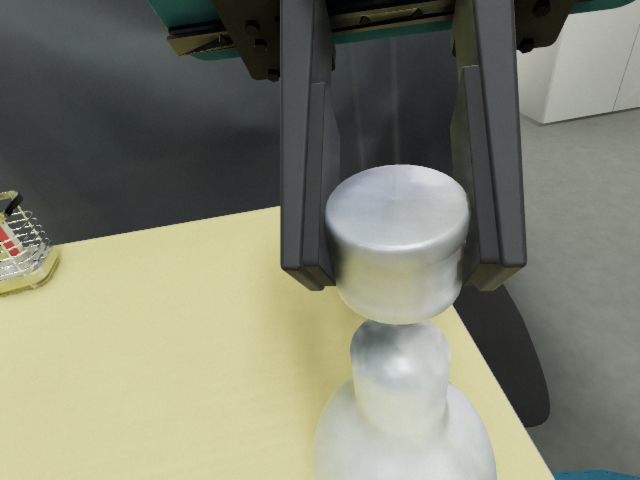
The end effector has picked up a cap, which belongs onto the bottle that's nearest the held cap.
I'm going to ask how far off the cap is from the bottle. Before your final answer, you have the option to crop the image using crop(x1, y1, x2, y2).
crop(170, 60, 530, 420)
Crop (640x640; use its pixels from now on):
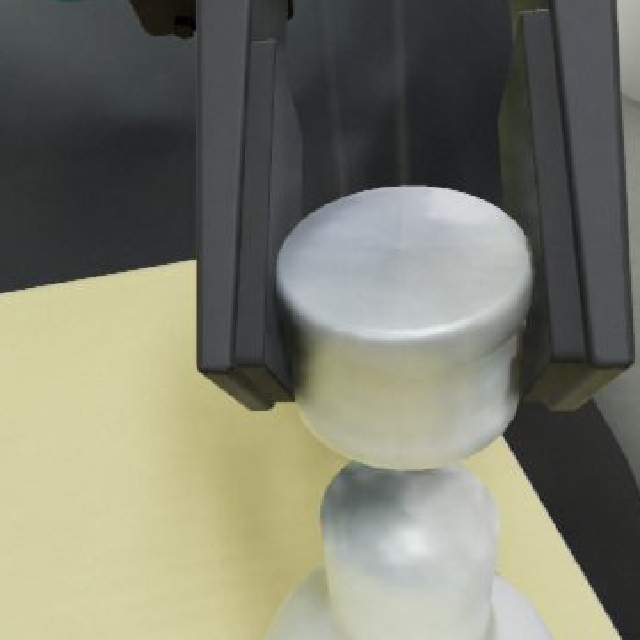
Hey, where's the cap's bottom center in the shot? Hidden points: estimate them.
(403, 386)
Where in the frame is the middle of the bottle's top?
(407, 512)
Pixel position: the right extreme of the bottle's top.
(499, 516)
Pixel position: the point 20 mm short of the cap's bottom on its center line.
(399, 265)
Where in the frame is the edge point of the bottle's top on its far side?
(406, 447)
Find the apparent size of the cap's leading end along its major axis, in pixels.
224 px
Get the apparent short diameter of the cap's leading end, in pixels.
160 px
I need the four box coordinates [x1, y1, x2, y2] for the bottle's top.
[320, 448, 500, 591]
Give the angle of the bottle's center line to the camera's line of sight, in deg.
38 deg
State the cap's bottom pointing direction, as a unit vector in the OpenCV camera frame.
[0.15, 0.75, 0.64]
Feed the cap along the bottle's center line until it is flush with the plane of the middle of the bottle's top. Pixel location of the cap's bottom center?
(404, 511)
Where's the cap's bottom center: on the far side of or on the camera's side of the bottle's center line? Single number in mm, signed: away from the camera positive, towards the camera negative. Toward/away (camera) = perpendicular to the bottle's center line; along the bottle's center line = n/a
0.1
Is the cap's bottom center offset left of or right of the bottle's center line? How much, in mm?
left, 0.4 mm
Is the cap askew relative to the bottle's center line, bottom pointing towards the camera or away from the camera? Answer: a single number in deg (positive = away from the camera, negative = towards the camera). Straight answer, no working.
5
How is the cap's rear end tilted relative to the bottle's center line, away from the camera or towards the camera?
towards
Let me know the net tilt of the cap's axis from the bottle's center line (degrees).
5 deg
